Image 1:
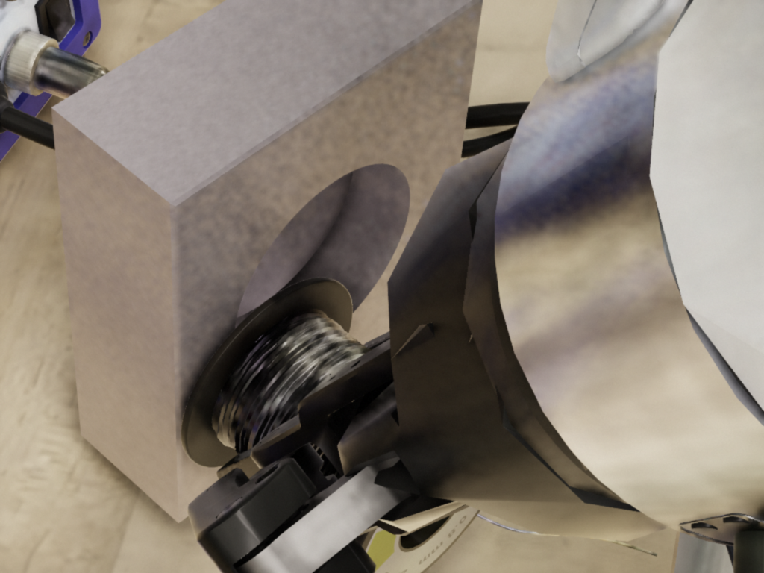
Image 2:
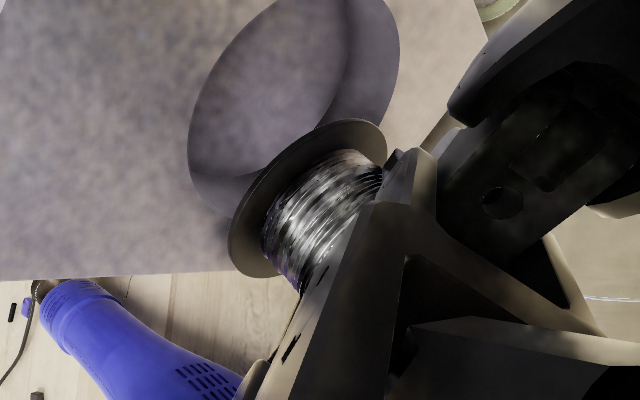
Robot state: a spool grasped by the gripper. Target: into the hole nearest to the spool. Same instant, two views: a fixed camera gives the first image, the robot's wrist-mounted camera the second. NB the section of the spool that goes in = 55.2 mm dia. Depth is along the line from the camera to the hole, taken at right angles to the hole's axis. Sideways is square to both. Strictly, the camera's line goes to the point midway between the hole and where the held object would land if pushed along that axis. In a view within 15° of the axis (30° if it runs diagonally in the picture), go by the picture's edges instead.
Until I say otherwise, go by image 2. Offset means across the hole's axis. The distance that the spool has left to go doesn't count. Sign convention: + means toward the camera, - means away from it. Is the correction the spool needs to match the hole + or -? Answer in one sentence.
The correction is +.
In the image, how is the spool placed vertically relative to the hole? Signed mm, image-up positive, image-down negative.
-14 mm
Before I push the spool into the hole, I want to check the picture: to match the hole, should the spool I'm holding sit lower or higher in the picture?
higher
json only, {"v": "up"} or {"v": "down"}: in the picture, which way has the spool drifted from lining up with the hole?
{"v": "down"}
